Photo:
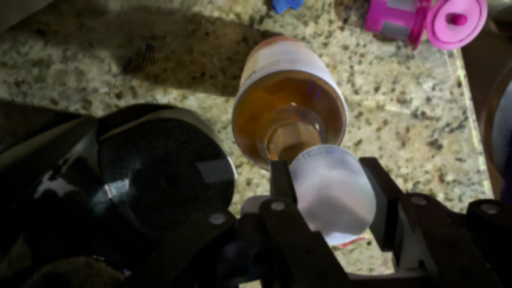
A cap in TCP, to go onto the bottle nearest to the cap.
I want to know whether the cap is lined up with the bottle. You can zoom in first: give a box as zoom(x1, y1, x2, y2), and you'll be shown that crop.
zoom(240, 80, 440, 280)
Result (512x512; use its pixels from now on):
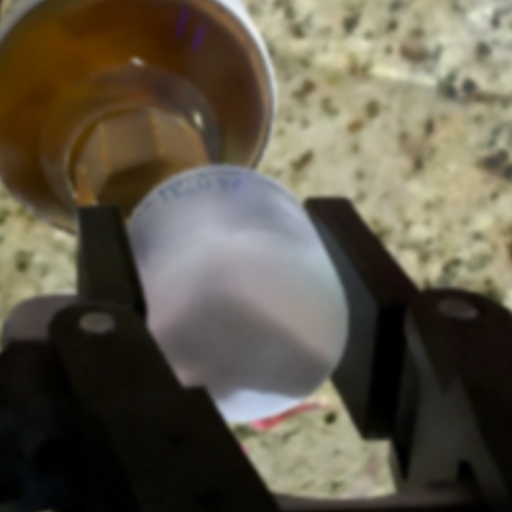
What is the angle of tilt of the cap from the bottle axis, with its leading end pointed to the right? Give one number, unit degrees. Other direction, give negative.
1
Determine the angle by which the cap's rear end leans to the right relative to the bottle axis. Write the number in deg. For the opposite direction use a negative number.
-1
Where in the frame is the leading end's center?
[217, 254]
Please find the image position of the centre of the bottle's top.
[153, 220]
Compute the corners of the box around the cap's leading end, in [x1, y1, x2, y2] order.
[121, 164, 314, 339]
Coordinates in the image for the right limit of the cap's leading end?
[315, 234]
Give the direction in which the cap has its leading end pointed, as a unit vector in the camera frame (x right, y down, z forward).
[0.04, -0.36, 0.93]
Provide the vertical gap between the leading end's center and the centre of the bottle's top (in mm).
14 mm
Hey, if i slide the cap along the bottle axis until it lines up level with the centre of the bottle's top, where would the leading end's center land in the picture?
[206, 216]
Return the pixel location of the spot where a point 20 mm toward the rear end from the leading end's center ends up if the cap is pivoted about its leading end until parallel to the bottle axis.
[236, 319]
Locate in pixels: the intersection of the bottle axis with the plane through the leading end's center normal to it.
[159, 259]
